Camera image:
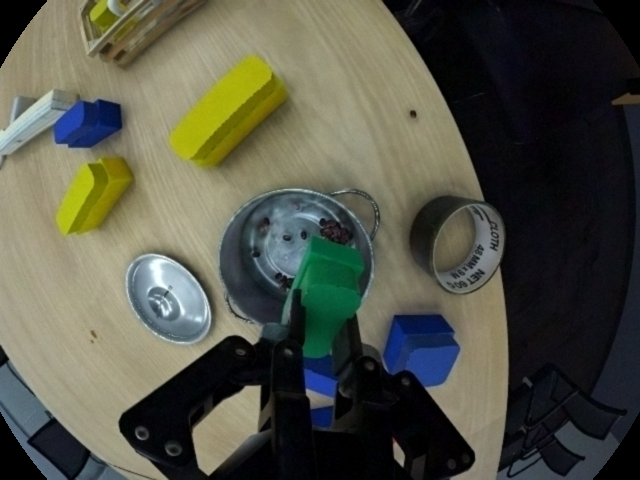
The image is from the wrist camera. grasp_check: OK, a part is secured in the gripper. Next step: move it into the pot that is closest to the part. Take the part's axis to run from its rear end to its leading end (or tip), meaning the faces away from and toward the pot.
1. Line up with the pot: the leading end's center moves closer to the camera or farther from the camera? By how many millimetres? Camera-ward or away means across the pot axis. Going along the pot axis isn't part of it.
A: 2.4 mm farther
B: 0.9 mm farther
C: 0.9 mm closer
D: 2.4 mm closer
A
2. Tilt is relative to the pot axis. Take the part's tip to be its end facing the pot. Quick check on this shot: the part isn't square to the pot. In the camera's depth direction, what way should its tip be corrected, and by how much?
Away from the camera, 14°
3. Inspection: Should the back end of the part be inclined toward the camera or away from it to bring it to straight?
The back end should be inclined 14° toward the camera.
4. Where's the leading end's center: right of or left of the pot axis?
Right
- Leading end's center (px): (318, 282)
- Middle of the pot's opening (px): (294, 270)
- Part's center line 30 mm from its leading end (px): (318, 315)
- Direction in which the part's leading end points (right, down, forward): [-0.01, -0.48, 0.87]
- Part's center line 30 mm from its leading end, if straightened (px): (319, 305)
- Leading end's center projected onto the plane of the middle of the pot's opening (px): (318, 269)
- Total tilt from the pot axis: 14°
